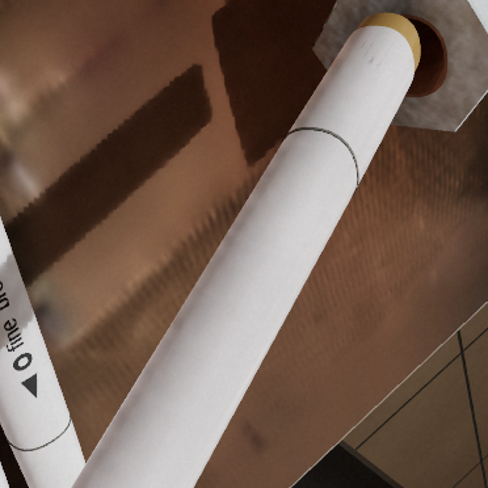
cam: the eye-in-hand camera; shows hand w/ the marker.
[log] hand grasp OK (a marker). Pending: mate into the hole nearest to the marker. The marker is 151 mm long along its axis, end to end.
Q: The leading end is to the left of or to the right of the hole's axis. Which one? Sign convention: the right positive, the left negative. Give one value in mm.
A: -4
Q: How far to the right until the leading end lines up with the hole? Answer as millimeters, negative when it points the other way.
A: 4
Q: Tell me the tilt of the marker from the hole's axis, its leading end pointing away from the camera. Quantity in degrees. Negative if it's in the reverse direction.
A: 0.7
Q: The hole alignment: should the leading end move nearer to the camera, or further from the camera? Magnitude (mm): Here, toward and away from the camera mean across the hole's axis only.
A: 5 mm further
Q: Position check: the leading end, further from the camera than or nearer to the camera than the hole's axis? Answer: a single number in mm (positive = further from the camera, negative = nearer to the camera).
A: -5
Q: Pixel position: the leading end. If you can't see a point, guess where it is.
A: [389, 43]
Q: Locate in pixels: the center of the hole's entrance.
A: [405, 57]
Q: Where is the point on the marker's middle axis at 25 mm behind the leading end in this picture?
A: [342, 126]
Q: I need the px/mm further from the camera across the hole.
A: 4.3
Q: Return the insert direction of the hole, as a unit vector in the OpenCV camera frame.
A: [0.47, -0.77, 0.44]
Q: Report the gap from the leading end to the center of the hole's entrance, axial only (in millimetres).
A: 5
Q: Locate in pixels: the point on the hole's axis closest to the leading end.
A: [396, 72]
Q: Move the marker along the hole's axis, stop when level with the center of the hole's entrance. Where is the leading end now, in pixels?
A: [398, 28]
